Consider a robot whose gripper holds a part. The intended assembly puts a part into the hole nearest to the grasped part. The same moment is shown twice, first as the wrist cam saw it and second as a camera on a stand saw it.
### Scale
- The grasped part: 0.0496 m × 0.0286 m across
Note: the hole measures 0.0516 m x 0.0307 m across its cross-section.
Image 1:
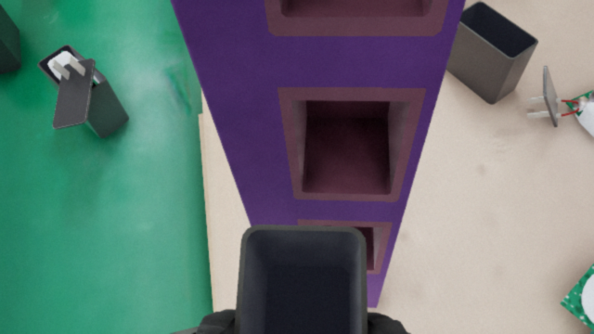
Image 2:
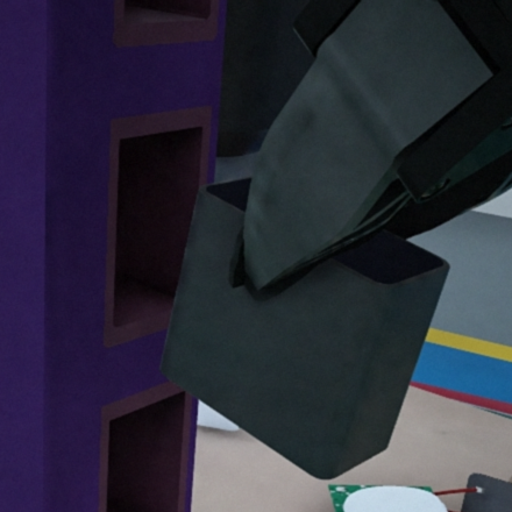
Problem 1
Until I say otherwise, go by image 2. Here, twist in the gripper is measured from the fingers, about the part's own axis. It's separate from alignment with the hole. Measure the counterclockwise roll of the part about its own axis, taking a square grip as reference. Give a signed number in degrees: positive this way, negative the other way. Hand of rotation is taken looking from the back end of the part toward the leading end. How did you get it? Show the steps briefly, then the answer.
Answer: Across its leading end, its midline runs from [190, 357] to [232, 178]
Square in the fingers, that would run from [189, 357] to [233, 178]
So it's rolled about 1° counterclockwise
Answer: 1
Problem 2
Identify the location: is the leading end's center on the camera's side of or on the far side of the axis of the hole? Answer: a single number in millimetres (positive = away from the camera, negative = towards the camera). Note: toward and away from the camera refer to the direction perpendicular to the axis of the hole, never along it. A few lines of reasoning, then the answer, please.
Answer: Image 2: leading end at [210, 271], hole at [157, 227]
Image 1: leading end at [306, 247], hole at [347, 154]
Let g be the gap along the axis, d the offset away from image 2's camera, and s the offset downward in image 2
s ≈ 6.1 mm
In image 2 it looks 15.9 mm out along the axis: 0.74 g + 0.67 d - 0.01 s = 15.9
In image 1 it looks -11.0 mm across the axis (right is positive): 0.9 d - 0.43 s = -11.0
Solving: g = 30.0 mm, d = -9.3 mm
Answer: -9.3
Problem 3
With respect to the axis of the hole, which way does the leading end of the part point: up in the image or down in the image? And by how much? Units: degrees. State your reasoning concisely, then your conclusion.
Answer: Leading end at [210, 271]
50 mm back along its center line: [372, 366]
If it were straight, that would be at [377, 334]
The difference has a component of 32.7 px down in the image
At about 4.53 px/mm, that's 32.7 / 4.53 = 7.2 mm
Its back end leans asin(7.2 / 50) = 8° that way, so its leading end points up in the image
Answer: up, 8°
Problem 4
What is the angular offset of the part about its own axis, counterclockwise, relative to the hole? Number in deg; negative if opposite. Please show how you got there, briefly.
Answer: Across its leading end, its midline runs from [190, 357] to [232, 178]
Matched to the hole, that would run from [192, 356] to [230, 178]
So it's rolled about 1° clockwise
Answer: -1
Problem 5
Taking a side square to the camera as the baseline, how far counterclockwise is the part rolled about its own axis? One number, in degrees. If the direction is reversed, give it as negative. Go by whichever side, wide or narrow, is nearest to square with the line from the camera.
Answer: 29
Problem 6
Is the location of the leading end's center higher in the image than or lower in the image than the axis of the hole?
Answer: lower
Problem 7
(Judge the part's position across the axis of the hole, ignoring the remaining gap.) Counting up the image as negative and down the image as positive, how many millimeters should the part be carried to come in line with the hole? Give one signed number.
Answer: -6.1 mm
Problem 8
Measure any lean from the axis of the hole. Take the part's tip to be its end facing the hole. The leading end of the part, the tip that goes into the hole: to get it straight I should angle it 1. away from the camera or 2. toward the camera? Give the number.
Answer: 1
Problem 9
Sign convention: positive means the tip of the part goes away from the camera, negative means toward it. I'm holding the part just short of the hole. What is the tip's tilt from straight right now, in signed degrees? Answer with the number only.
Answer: -5
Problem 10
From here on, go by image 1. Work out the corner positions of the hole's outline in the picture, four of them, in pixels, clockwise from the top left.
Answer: [291, 100], [410, 101], [390, 194], [302, 192]
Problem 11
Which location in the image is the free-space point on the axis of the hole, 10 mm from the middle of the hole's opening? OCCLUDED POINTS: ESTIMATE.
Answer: [347, 183]
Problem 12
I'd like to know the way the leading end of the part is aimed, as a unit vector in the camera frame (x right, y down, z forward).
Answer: [0.03, -0.93, 0.36]
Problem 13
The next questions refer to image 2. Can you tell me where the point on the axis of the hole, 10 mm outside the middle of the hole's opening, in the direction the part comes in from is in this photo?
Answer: [184, 236]
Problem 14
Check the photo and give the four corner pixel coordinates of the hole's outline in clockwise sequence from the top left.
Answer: [119, 139], [202, 126], [191, 303], [112, 328]
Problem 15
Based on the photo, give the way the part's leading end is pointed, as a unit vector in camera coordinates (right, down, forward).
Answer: [-0.72, -0.45, 0.52]
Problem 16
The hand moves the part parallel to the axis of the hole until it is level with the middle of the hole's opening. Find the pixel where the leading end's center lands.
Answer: [128, 240]
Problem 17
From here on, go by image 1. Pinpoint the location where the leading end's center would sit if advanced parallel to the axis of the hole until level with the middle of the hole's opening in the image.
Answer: [311, 156]
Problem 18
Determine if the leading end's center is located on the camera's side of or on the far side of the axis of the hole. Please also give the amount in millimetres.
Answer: far side, 2.0 mm
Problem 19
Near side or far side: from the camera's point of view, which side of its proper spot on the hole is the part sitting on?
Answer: Far side
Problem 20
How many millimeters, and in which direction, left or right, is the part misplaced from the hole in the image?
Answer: 10.9 mm, left
